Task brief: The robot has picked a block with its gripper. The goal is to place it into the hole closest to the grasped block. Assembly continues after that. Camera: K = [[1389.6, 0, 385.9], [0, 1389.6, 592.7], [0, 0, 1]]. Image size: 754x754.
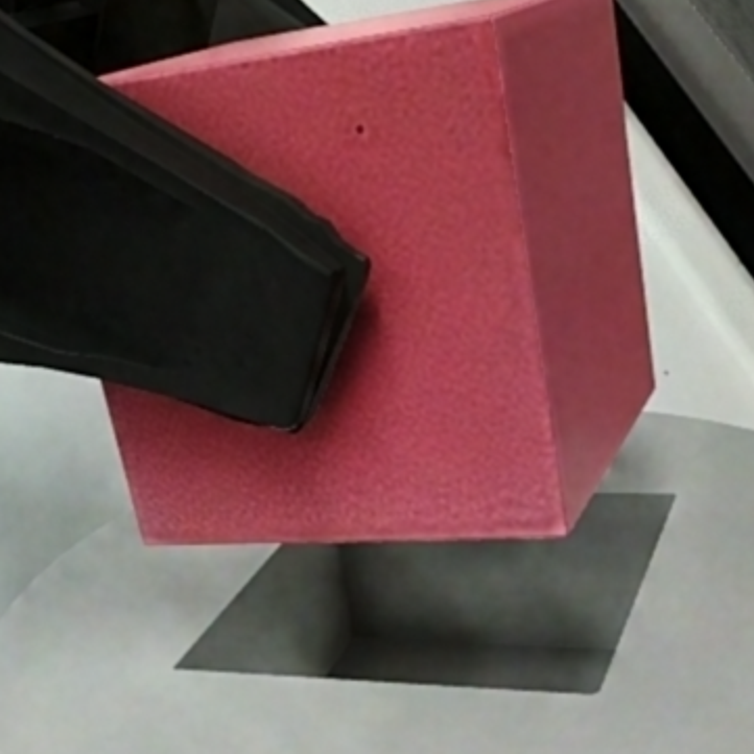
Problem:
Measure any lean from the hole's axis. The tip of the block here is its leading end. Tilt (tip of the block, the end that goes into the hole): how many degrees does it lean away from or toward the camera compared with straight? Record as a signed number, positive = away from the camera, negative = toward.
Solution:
-3.9°
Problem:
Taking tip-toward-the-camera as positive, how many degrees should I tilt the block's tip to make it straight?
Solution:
-3.9 degrees
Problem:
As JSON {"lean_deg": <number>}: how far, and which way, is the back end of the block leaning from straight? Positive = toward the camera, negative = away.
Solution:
{"lean_deg": -3.9}
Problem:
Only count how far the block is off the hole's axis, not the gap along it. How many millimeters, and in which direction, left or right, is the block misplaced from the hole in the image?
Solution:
1 mm, left
